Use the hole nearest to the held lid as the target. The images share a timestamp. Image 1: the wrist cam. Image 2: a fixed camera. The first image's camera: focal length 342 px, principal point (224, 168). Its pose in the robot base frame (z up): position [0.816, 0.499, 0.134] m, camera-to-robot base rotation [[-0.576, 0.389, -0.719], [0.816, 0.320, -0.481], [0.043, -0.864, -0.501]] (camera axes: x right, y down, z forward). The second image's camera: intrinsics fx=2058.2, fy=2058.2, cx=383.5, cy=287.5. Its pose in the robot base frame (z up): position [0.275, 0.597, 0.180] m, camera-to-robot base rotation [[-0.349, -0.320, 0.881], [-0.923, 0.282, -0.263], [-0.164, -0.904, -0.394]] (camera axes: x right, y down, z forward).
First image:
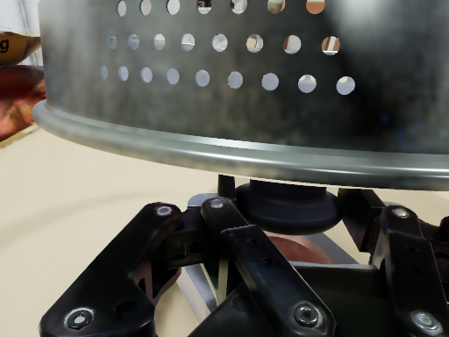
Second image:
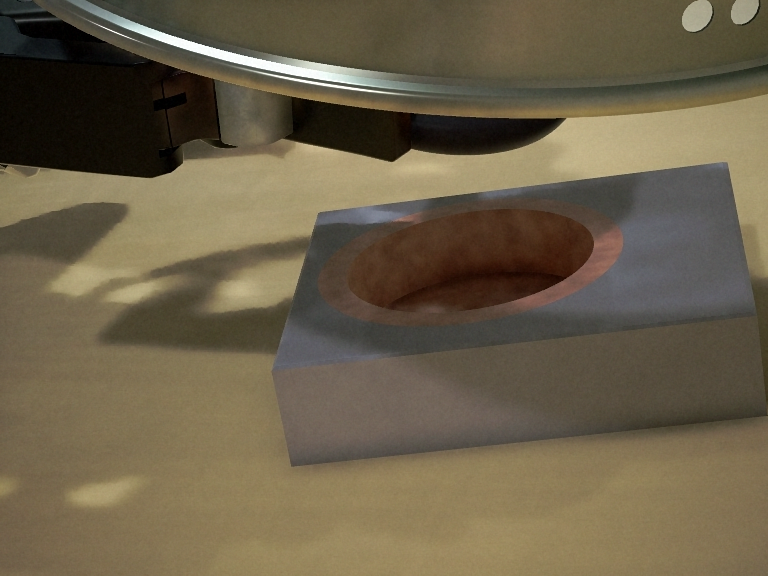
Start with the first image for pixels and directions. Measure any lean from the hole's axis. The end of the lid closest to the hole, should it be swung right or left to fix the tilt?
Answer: It should be swung left.
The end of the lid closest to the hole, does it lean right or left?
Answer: It leans right.
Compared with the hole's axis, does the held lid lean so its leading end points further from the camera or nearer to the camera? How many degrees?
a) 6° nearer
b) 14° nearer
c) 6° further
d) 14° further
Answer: b
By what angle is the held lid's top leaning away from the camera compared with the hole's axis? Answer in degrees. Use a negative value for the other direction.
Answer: 14
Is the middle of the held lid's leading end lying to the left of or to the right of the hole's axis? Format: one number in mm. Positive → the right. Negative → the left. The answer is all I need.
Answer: -0.4
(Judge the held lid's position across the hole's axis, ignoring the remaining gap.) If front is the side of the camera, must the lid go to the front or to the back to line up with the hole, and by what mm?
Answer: To the front, 2.5 mm.
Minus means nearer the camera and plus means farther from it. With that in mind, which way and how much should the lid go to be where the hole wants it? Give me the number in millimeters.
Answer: -2.5 mm
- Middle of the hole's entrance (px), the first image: (275, 272)
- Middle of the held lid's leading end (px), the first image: (284, 215)
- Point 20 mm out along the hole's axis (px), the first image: (280, 244)
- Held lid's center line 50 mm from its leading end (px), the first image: (294, 112)
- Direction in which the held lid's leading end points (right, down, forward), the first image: [-0.04, 0.96, 0.28]
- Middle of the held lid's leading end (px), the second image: (453, 111)
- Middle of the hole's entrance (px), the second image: (469, 258)
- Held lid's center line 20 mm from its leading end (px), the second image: (458, 28)
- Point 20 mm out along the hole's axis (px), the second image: (456, 178)
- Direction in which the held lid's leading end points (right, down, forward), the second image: [-0.04, 0.85, 0.52]
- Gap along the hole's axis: 36.6 mm
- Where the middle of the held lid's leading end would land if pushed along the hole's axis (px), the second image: (477, 259)
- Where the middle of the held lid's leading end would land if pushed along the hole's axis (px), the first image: (275, 268)
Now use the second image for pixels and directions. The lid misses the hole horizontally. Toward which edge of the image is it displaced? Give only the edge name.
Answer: right
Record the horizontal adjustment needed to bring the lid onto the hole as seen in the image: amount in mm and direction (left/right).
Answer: 1.9 mm left
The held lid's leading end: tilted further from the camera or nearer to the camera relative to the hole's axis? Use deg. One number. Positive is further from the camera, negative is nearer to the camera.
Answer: 8
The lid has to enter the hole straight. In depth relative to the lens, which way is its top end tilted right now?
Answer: Toward the lens
